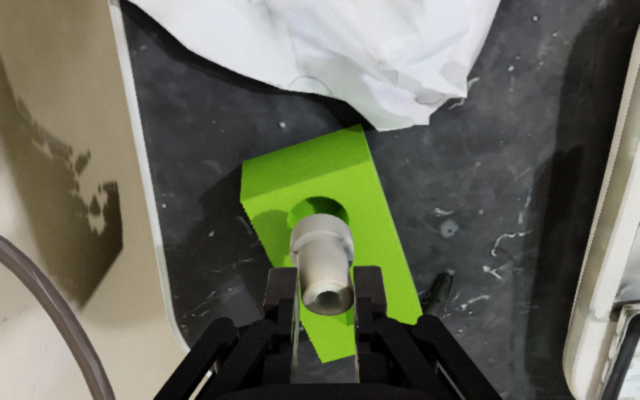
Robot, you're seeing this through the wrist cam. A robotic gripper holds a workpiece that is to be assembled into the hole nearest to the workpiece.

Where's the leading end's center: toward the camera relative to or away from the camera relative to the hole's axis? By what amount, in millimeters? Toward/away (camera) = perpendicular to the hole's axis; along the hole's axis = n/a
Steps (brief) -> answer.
Leading end at (321, 238), hole at (317, 222)
Gap along the axis ≈ 20.8 mm
Pushed straight in, it lands at (317, 201)
Its miss has a component of 21.1 px toward the camera
Scale that way ≈ 2.28 px/mm
Offset = 21.1 / 2.28 = 9.3 mm
=> Toward, 9.3 mm

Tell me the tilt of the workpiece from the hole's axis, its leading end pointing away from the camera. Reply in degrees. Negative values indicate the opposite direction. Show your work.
If it were straight, the workpiece would be seen about 38° from end-on
It's seen about 39° from end-on
Its back end leans 39 - 38 = 1° away from the camera, so its leading end points toward the camera
=> -1

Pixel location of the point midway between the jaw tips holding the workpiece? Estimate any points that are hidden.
(325, 282)

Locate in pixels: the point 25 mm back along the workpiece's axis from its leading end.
(320, 292)

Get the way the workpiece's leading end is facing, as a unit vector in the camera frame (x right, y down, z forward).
[0.01, -0.58, 0.81]

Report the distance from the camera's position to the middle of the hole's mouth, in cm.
22.3 cm
